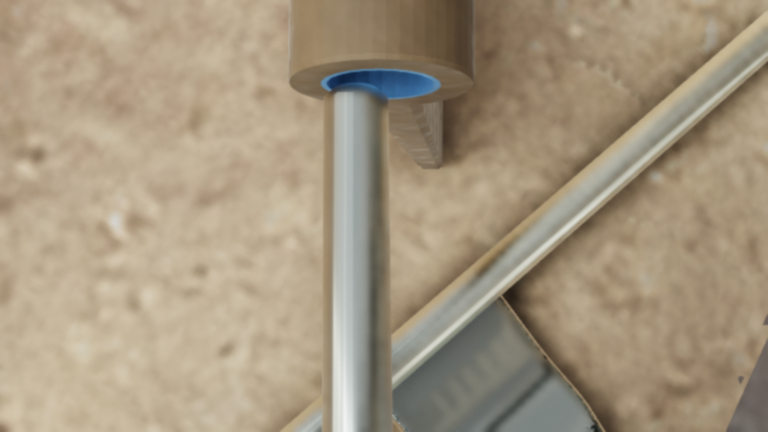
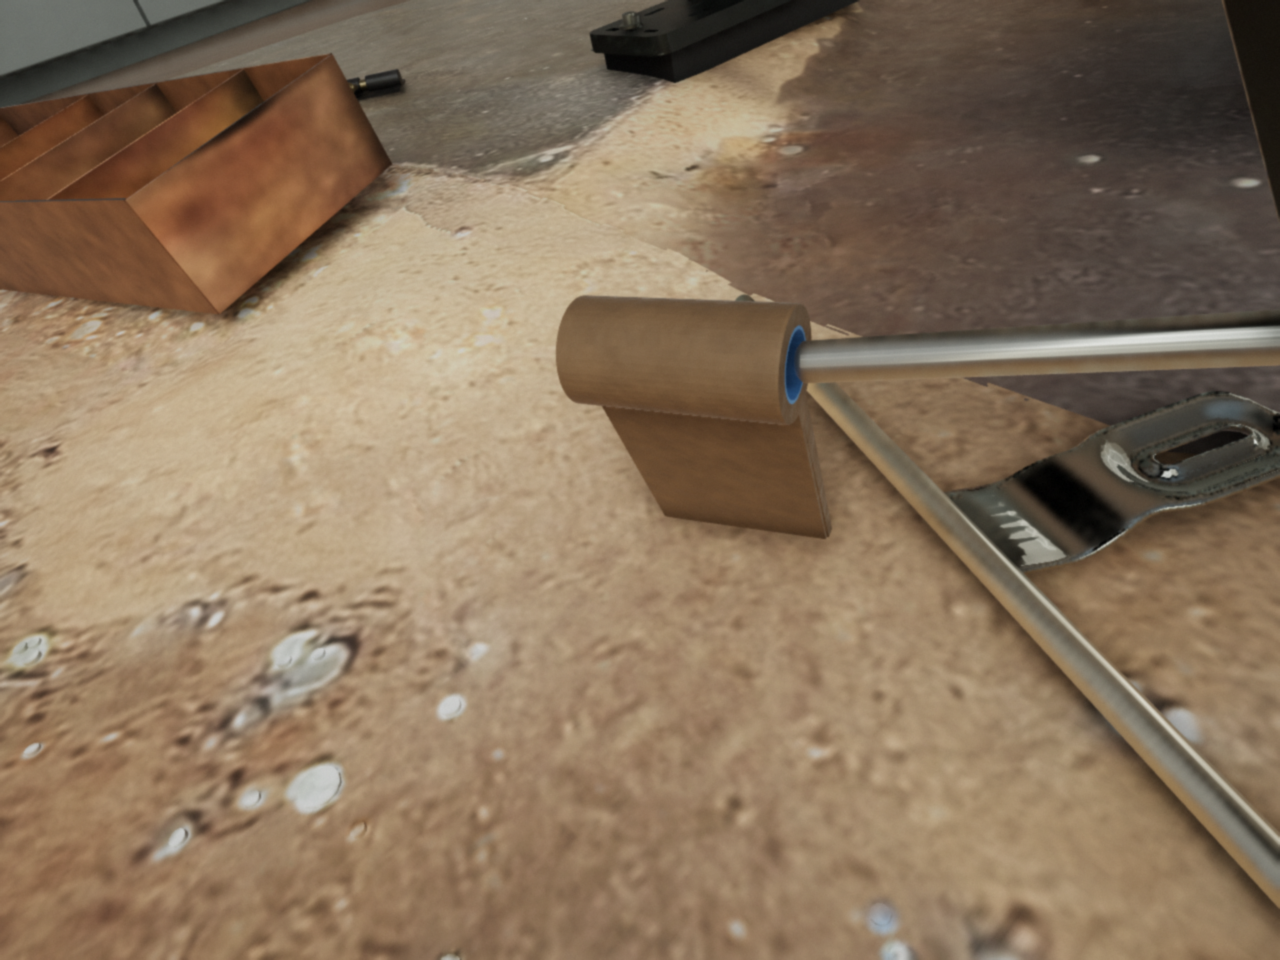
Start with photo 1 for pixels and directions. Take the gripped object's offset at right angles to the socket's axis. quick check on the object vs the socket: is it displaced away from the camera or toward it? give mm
toward the camera, 3.2 mm
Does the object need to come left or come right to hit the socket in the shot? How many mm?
Right, 2.9 mm
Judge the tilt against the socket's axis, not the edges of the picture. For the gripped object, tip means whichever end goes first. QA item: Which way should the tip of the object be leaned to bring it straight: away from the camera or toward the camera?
The tip should be leaned 8° toward the camera.
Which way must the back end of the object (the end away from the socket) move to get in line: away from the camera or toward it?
Away from the camera
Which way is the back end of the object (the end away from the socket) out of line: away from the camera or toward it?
Toward it
